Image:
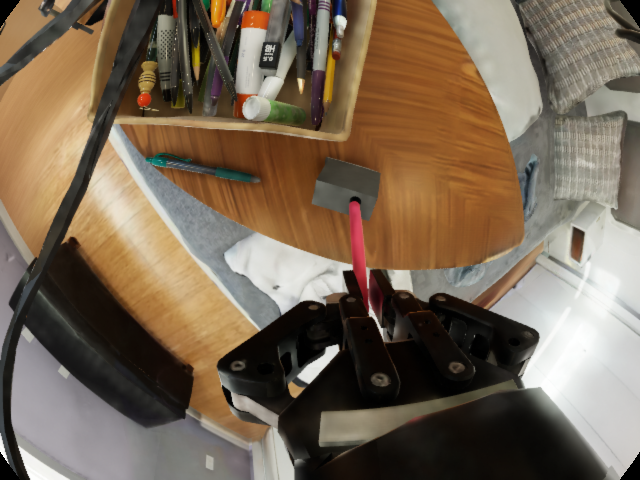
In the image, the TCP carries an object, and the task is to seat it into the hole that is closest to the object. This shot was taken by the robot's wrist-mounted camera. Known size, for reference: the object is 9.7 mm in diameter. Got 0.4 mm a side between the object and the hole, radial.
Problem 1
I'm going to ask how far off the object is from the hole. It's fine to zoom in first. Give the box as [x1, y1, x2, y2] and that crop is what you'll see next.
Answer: [310, 150, 410, 250]
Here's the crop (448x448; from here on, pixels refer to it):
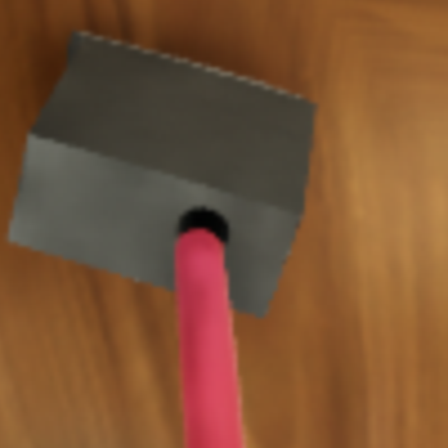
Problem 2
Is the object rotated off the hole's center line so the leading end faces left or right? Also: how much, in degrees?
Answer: left, 14°
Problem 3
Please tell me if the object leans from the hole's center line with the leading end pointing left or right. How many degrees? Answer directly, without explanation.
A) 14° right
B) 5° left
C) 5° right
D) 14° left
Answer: D
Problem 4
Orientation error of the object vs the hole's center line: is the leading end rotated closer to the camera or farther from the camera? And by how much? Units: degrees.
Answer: closer, 10°
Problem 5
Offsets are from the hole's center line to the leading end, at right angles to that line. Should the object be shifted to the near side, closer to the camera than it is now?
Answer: No
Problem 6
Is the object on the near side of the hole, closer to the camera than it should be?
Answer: Yes
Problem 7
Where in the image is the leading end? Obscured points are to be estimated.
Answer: (197, 240)
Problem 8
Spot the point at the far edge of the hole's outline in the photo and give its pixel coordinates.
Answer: (197, 252)
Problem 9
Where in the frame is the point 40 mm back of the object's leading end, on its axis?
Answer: (211, 407)
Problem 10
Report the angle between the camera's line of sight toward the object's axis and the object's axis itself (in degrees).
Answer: 44°
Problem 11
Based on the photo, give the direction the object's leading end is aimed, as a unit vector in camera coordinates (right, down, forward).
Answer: [0.03, -0.78, 0.63]
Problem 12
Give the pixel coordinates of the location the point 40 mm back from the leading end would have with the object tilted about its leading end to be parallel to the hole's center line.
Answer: (162, 367)
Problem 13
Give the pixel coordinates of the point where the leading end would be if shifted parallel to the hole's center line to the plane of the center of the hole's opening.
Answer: (203, 216)
